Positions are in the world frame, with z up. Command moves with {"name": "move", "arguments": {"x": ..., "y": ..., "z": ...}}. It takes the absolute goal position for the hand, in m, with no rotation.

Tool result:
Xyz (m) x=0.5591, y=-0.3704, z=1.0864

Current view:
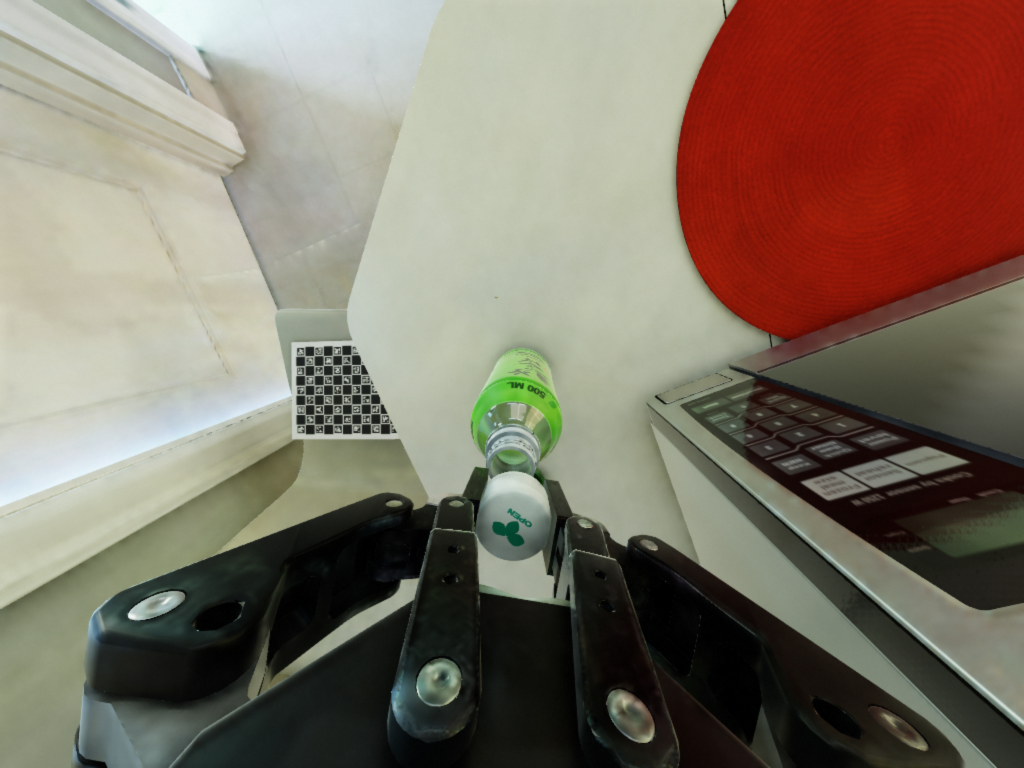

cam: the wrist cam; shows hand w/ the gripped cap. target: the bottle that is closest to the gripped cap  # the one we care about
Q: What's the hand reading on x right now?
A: 0.5591

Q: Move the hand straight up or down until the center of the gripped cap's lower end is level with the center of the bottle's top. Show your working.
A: Now at x=0.5591, y=-0.3704, z=1.0864
Move by x=0.0000, y=0.0000, z=-0.0267
x: 0.5591 + 0.0000 = 0.5591
y: -0.3704 + 0.0000 = -0.3704
z: 1.0864 - 0.0267 = 1.0597
Answer: {"name": "move", "arguments": {"x": 0.5591, "y": -0.3704, "z": 1.0597}}

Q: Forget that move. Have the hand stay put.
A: {"name": "move", "arguments": {"x": 0.5591, "y": -0.3704, "z": 1.0864}}
